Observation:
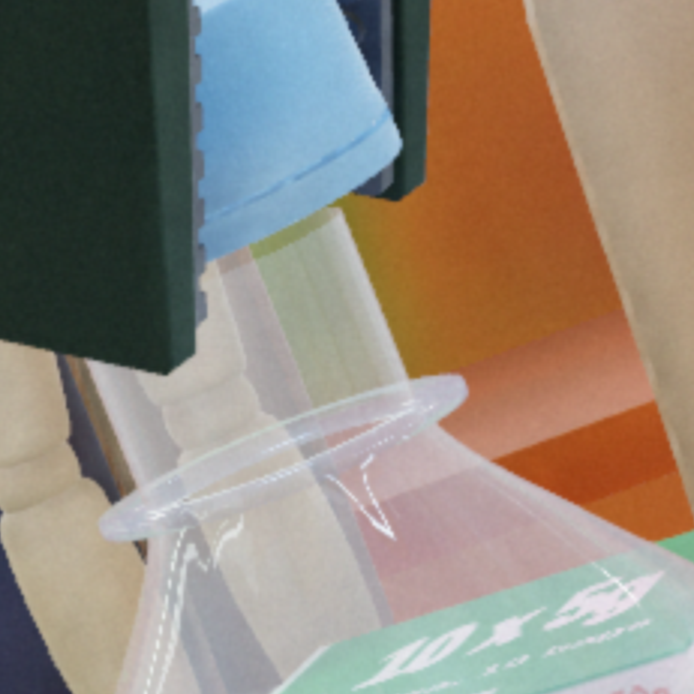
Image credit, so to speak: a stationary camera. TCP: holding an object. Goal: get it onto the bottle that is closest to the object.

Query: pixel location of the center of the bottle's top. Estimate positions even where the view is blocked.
x=278, y=448

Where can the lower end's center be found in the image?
x=234, y=221

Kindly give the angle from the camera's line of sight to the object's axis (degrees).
81°

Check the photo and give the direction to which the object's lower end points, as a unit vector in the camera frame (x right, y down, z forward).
[0.42, 0.89, 0.18]

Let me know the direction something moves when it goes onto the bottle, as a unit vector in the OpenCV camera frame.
[0.38, 0.92, 0.14]

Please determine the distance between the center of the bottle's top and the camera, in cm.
52.3 cm

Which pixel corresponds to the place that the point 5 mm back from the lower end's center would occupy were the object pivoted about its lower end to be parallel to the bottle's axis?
x=212, y=166

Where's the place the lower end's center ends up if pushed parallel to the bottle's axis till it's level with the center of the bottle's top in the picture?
x=318, y=432

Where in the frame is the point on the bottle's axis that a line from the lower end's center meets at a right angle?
x=194, y=237

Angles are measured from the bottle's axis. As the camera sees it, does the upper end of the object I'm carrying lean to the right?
No

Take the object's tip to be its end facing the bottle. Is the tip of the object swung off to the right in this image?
Yes.

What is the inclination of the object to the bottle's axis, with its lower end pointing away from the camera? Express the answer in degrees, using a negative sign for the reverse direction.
3

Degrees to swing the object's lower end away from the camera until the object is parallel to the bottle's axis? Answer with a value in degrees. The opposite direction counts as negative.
-3
